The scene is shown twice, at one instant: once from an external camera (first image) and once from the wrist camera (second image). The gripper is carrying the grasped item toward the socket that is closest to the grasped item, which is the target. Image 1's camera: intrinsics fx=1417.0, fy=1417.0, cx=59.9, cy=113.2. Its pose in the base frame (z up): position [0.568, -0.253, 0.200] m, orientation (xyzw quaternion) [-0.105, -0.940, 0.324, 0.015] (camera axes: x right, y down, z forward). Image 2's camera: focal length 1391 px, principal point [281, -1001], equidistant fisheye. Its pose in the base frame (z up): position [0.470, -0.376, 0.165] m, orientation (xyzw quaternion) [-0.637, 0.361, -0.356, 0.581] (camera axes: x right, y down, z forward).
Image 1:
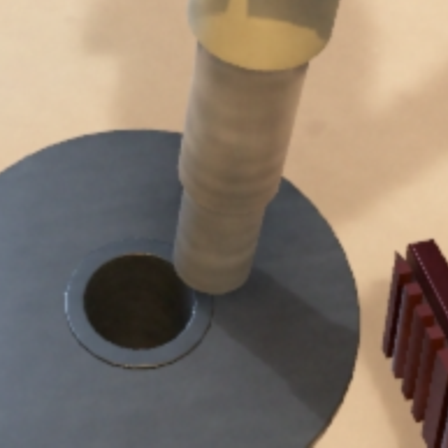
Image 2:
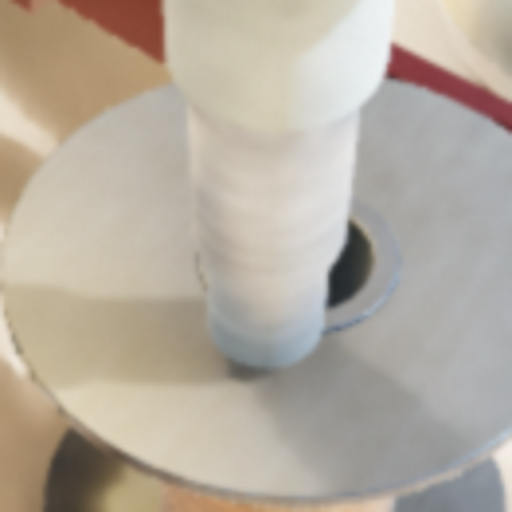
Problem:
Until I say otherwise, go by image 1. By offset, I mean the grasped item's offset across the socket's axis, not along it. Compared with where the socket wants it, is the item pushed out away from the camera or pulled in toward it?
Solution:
Pushed out

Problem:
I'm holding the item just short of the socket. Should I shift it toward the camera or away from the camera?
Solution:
I should shift it toward the camera.

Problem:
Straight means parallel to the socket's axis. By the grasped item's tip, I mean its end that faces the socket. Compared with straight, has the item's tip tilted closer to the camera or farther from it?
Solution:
Closer to the camera.

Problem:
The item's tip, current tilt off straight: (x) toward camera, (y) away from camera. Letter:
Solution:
x

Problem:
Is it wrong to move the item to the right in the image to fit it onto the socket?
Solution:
Yes

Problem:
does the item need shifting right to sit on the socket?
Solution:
no
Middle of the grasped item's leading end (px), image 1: [211, 265]
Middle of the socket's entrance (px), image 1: [138, 300]
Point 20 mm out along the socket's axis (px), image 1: [139, 212]
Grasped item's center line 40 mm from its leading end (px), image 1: [253, 49]
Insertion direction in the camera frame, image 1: [0.04, 0.61, 0.79]
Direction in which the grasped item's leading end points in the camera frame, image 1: [-0.03, 0.65, 0.76]
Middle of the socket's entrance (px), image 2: [298, 256]
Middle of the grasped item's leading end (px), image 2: [265, 327]
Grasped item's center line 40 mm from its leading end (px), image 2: [275, 89]
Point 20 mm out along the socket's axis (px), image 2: [308, 135]
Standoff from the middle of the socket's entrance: 1.5 mm
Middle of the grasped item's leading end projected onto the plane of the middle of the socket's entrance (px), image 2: [264, 334]
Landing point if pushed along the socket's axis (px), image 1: [210, 271]
